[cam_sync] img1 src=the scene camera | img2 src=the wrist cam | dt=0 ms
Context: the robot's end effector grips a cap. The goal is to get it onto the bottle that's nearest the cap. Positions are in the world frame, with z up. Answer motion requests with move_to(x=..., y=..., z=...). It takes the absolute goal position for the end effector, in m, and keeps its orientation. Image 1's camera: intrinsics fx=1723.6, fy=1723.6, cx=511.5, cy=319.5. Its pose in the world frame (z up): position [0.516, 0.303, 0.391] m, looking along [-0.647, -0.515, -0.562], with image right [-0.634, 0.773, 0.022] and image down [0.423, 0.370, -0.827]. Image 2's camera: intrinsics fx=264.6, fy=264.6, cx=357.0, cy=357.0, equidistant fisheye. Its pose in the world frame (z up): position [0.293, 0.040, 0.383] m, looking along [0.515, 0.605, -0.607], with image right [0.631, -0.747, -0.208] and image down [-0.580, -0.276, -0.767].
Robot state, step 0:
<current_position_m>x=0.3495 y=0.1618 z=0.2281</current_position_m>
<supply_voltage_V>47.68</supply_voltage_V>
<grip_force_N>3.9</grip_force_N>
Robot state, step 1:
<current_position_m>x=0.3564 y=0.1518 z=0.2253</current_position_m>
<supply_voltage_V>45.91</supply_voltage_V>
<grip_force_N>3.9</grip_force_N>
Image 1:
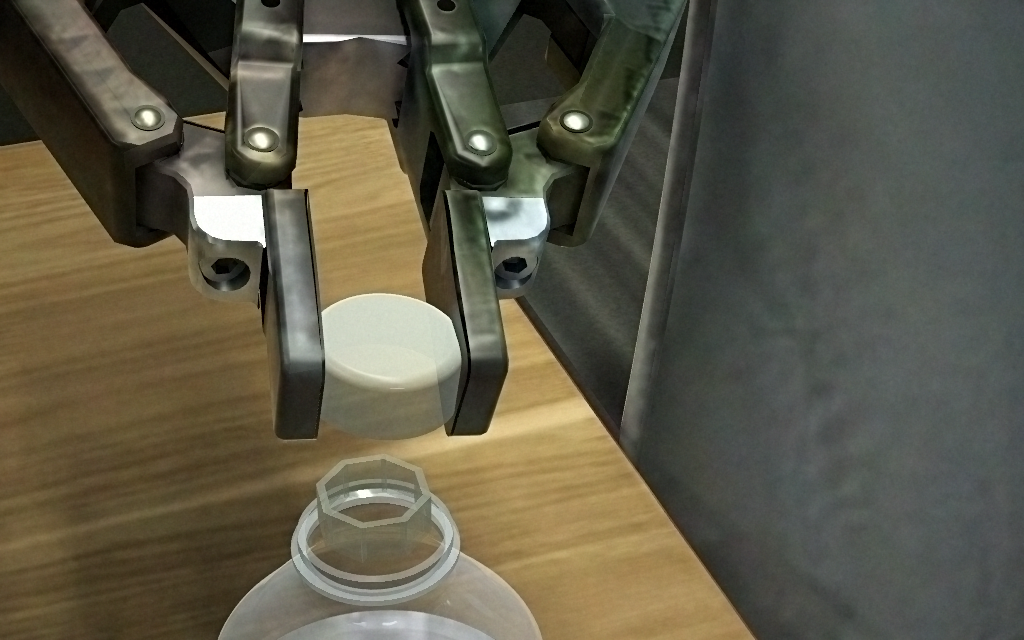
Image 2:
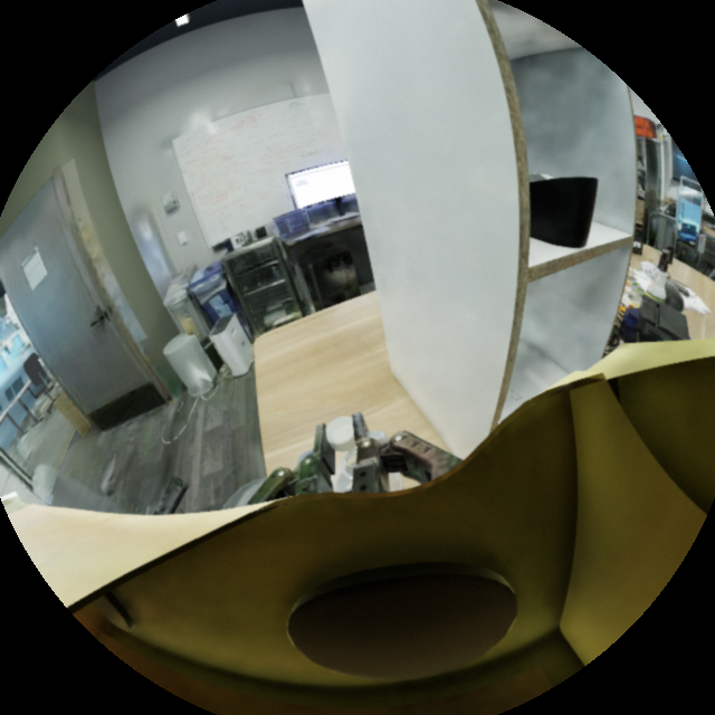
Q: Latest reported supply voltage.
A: 45.91 V
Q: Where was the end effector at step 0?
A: x=0.3495 y=0.1618 z=0.2281
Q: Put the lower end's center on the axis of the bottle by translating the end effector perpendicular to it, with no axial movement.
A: move_to(x=0.3549, y=0.1477, z=0.2253)
